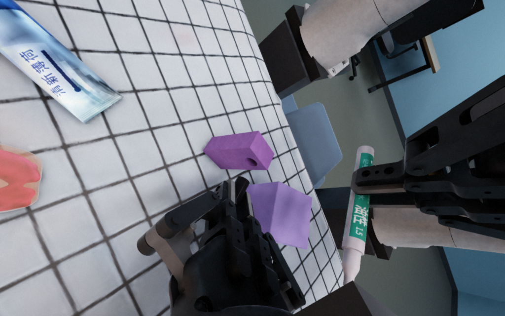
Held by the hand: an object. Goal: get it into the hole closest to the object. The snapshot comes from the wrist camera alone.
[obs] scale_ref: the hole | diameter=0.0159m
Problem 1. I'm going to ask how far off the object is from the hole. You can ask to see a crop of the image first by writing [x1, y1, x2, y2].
[180, 120, 280, 220]
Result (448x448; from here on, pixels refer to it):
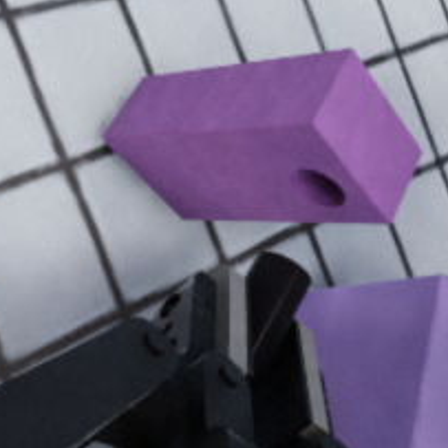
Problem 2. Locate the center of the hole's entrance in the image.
(316, 188)
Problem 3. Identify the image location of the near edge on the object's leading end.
(289, 257)
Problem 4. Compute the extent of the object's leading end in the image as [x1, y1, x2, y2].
[256, 250, 312, 286]
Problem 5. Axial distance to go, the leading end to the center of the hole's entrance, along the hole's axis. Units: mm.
26 mm
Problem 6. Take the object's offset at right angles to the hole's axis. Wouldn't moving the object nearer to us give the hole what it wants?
No
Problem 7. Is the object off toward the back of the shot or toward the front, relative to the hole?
Toward the front
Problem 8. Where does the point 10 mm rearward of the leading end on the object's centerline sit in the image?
(265, 303)
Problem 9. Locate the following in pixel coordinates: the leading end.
(284, 268)
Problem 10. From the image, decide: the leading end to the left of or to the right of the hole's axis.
Right
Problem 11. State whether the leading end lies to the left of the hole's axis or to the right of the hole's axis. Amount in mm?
2 mm right
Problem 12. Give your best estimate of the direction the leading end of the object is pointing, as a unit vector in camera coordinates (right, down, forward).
[0.41, -0.77, 0.49]
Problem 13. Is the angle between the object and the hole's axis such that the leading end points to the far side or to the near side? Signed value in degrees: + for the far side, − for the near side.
-1
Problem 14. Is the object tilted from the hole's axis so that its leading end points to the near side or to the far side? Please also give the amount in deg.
1 deg to the near side
